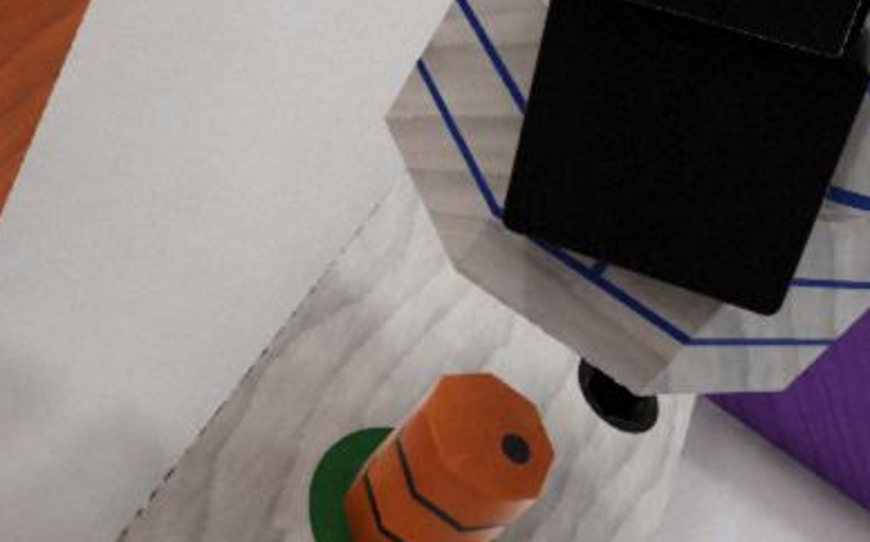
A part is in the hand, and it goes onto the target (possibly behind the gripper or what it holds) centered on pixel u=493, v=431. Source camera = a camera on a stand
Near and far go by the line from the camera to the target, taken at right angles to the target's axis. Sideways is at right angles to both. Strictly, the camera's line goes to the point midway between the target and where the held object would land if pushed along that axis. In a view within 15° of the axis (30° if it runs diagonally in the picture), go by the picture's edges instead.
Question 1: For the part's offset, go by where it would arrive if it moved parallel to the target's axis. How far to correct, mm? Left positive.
-7 mm
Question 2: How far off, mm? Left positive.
7 mm
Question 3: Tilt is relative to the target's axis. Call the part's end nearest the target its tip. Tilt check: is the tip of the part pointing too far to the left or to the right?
right
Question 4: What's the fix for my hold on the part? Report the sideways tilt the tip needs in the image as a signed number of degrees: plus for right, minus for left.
-3°
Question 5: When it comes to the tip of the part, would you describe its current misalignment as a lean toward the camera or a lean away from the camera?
Toward
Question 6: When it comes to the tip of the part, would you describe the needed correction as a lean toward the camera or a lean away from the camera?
Away
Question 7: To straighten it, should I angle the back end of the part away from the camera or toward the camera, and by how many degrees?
Toward the camera, 4 degrees
